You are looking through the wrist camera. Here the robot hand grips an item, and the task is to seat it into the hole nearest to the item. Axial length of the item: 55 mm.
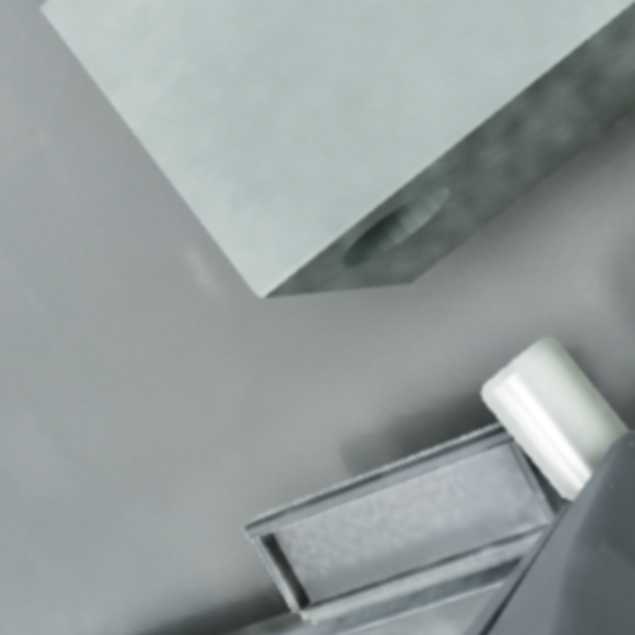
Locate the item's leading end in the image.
(513, 361)
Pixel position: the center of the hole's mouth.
(396, 228)
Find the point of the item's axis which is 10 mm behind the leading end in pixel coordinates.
(566, 425)
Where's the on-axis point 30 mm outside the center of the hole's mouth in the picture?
(546, 429)
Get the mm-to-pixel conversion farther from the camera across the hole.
2.1
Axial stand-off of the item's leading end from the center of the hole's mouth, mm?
21.1 mm
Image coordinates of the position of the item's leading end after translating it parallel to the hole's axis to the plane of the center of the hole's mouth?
(407, 220)
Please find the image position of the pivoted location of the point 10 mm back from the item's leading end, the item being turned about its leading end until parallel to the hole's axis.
(563, 428)
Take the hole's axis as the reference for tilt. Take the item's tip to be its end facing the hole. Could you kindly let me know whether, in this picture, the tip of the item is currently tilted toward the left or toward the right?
The tip is tilted toward the left.
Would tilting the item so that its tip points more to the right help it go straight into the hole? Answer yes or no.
yes
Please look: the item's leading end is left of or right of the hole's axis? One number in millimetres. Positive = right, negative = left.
1.6
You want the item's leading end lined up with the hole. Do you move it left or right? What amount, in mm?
Left, 1.6 mm
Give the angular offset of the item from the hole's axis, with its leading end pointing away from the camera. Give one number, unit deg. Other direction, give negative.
-1
